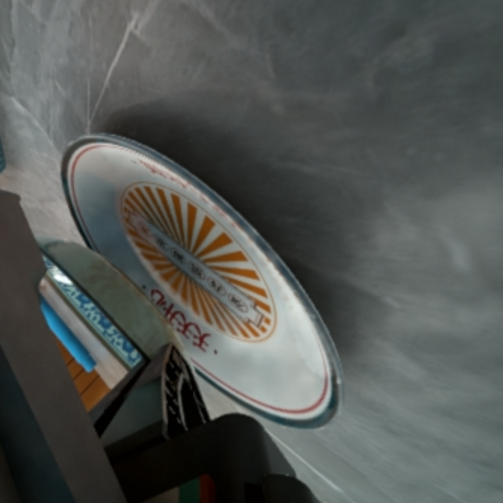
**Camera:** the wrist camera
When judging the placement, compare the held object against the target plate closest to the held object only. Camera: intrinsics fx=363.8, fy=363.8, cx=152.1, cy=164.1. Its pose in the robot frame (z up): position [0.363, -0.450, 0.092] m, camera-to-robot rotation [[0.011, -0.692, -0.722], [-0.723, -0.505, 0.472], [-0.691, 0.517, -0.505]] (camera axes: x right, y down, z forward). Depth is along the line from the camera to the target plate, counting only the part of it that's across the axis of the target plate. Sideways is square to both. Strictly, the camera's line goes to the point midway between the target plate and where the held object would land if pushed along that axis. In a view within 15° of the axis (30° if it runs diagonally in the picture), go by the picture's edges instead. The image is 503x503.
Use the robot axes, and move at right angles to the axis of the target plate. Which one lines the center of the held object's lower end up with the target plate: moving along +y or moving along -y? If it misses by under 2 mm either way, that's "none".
-y

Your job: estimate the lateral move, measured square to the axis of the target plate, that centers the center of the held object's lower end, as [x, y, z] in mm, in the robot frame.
[29.2, -17.2, 0.0]

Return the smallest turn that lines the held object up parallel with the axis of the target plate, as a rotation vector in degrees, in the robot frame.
[-2, 6, 0]

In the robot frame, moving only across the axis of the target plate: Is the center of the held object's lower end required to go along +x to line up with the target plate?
Yes

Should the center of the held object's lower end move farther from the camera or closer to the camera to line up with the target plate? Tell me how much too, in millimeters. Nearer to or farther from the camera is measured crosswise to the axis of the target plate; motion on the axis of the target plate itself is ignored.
Unclear from this view: somewhere between 37.0 mm closer and 27.0 mm closer. A closer look or another angle would help.

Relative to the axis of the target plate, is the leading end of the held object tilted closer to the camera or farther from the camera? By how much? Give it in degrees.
Closer, 4.9°

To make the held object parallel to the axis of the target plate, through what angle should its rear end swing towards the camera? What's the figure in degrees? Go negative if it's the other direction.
4.9

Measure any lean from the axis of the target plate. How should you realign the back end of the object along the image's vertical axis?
Tilt it up
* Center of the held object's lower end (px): [131, 298]
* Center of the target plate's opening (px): [166, 284]
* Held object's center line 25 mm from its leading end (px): [101, 332]
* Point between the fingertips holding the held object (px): [169, 358]
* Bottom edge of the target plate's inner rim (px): [293, 425]
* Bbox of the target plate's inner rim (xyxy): [63, 140, 334, 425]
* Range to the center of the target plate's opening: 20.1 cm
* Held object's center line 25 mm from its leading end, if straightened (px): [99, 330]
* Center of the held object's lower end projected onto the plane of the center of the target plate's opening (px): [143, 287]
